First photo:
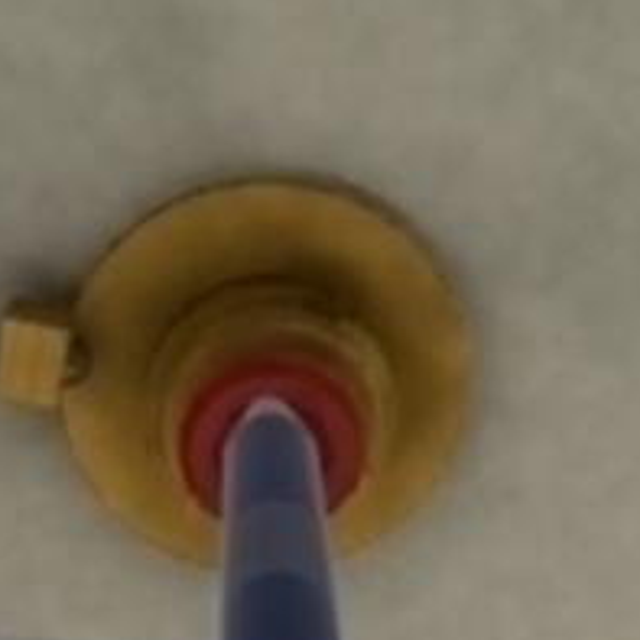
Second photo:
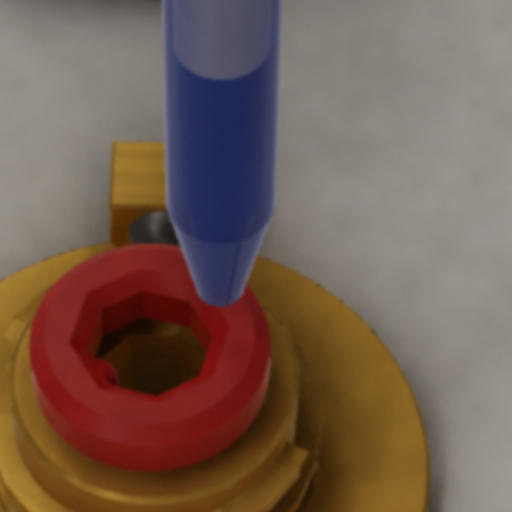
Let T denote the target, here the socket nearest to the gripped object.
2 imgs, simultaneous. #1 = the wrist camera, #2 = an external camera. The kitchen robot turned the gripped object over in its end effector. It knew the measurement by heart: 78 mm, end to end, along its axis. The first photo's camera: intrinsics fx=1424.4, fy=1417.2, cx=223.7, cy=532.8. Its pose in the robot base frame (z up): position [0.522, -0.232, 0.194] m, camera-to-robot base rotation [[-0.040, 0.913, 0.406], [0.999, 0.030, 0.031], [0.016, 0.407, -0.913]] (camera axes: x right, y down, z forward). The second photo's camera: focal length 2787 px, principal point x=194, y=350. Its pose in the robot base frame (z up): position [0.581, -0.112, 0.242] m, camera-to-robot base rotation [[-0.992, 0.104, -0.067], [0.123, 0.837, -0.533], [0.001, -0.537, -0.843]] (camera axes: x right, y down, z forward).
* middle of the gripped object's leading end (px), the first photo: x=268, y=414
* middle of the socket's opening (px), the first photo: x=272, y=454
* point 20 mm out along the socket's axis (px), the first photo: x=284, y=541
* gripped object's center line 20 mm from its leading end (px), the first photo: x=272, y=498
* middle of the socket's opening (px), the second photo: x=149, y=334
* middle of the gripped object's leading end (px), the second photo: x=220, y=289
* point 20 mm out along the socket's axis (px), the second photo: x=145, y=175
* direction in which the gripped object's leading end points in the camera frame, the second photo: [0.00, 0.56, 0.83]
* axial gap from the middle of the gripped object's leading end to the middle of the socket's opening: 4 mm
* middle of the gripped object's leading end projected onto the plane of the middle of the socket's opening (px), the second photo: x=219, y=317
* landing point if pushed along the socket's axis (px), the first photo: x=266, y=400
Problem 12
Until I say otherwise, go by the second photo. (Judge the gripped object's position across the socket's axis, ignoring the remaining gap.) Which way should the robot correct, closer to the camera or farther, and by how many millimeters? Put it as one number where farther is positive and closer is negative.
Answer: -1 mm
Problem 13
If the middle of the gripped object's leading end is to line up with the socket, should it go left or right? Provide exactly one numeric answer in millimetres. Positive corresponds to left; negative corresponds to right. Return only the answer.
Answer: 5
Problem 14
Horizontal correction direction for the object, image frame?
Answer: left
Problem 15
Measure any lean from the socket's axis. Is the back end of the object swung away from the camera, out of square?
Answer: Yes
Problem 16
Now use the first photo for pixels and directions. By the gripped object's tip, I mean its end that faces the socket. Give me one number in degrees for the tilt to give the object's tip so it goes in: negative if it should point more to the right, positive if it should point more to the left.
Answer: +1.5°
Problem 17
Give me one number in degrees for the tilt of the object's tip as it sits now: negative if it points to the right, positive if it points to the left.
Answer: -1.5°
